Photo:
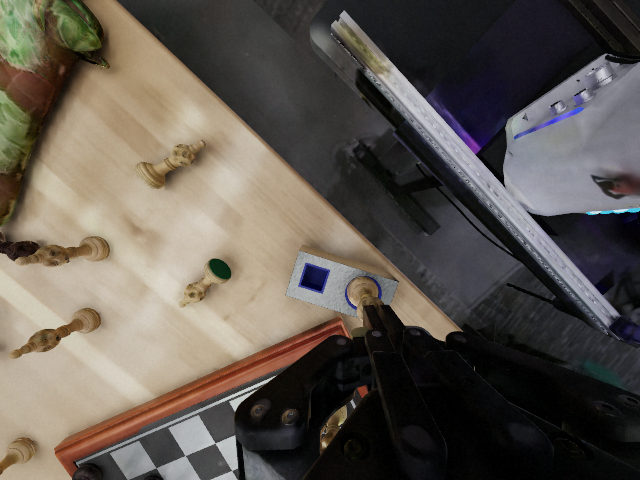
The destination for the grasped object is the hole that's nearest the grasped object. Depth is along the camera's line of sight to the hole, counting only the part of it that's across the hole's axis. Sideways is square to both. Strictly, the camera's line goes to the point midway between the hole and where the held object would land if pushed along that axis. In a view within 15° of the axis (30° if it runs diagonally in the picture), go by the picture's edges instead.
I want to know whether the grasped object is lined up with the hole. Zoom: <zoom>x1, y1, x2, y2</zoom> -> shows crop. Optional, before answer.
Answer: <zoom>310, 240, 410, 340</zoom>
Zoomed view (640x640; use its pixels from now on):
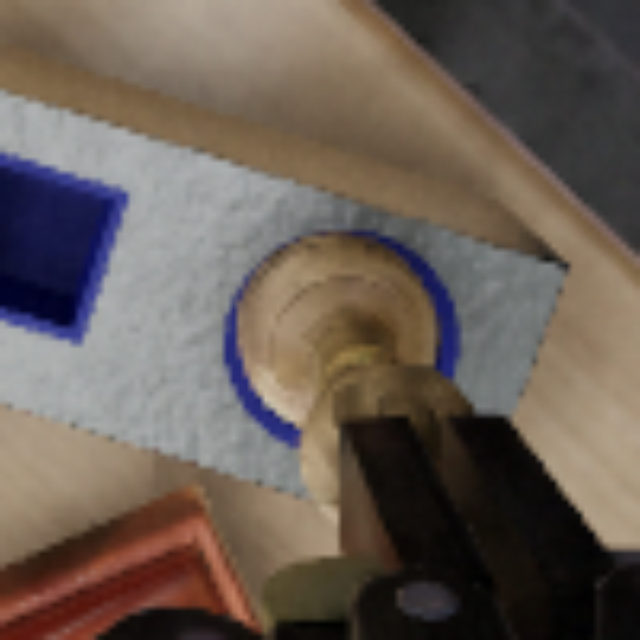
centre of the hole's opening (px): (341, 343)
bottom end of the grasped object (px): (332, 323)
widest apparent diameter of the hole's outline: 198 px
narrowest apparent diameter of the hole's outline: 189 px
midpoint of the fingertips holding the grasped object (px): (419, 497)
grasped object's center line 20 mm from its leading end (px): (357, 376)
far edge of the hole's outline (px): (381, 429)
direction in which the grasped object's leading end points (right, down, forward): [0.01, -0.14, 0.99]
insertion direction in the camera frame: [0.02, -0.12, 0.99]
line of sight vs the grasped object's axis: 22°
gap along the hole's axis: 0.15 cm
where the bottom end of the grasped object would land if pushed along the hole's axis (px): (330, 319)
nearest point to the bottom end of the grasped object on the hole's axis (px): (343, 347)
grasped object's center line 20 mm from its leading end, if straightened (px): (356, 374)

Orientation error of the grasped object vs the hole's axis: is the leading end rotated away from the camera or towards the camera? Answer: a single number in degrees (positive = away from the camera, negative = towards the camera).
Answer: -1

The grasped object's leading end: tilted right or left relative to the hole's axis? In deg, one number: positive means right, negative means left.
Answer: 0

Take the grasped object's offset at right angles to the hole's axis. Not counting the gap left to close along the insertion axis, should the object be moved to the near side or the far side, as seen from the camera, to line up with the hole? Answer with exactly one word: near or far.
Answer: far
